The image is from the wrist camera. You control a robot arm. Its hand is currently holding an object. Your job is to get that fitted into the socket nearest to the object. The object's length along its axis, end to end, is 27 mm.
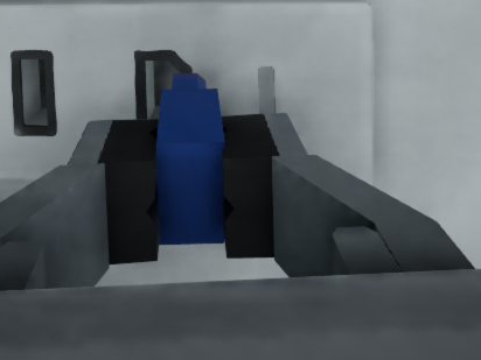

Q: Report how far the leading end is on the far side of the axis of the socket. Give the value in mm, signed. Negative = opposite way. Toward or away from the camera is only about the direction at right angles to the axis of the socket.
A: -4

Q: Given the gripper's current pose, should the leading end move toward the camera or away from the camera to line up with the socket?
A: away

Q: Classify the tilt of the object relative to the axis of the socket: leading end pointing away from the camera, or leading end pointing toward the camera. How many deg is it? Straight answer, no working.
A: 6 degrees toward

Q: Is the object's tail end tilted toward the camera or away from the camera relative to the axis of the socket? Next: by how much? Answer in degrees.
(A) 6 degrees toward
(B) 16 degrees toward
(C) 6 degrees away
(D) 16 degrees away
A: C

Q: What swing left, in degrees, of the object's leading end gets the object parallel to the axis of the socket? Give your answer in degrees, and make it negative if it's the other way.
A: -9

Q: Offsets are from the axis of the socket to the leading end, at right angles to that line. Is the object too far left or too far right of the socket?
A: right

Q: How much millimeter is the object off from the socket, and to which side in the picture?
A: 7 mm to the right

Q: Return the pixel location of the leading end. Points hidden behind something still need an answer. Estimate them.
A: (189, 104)

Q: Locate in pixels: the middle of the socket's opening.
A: (163, 94)

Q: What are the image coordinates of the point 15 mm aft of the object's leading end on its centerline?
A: (190, 147)

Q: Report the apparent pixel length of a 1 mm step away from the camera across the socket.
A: 3.6

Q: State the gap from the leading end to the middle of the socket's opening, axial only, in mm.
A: 9

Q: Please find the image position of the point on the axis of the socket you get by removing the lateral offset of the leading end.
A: (157, 110)

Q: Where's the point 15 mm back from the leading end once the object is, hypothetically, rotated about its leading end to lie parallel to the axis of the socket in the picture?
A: (181, 138)
